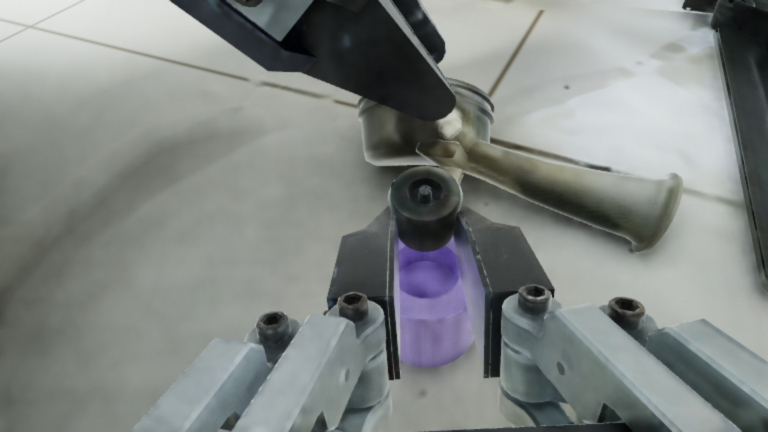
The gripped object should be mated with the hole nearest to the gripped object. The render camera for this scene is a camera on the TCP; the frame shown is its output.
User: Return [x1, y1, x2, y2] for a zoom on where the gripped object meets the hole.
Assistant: [320, 110, 540, 330]
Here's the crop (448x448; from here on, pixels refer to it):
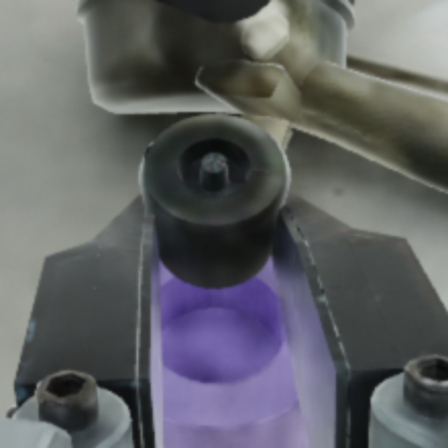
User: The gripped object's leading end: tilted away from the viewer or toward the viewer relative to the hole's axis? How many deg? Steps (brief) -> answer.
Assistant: If it were straight, the gripped object would be seen about 40° from end-on
It's seen about 33° from end-on
Its top leans 40 - 33 = 7° toward the viewer, so its leading end points away from the viewer
=> 7° away
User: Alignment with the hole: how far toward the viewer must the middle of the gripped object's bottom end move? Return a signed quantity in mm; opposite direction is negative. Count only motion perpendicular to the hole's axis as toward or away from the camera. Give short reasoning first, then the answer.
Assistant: Leading end at [214, 243], hole at [214, 322]
Gap along the axis ≈ 17.1 mm
Pushed straight in, it lands at [215, 309]
Its miss has a component of 12.7 px away from the viewer
Scale that way ≈ 4.97 px/mm
Offset = 12.7 / 4.97 = 2.6 mm
=> 2.6
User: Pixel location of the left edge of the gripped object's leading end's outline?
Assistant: [155, 243]
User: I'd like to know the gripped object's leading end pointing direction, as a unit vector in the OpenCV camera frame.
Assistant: [0.07, 0.57, 0.82]
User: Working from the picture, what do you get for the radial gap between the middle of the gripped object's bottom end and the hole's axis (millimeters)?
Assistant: 2.6
